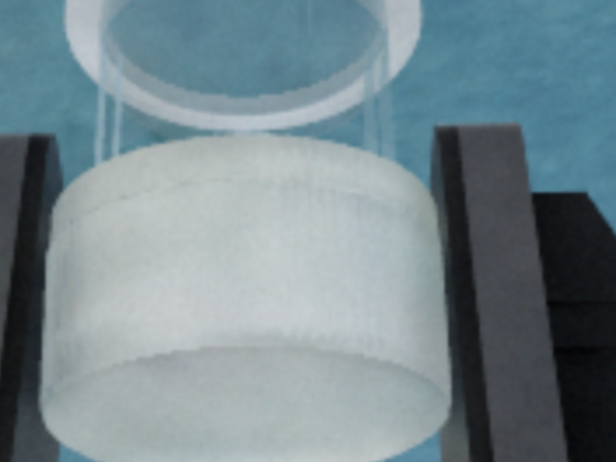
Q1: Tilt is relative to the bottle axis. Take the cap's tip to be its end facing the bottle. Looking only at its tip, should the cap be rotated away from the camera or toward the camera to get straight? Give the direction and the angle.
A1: Away from the camera, 10°
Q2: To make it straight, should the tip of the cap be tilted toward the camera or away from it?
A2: The tip should be tilted 10° away from the camera.
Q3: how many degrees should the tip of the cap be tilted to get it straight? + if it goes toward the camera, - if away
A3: -10°
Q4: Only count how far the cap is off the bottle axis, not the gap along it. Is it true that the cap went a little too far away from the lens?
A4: No
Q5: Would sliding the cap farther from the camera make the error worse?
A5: No
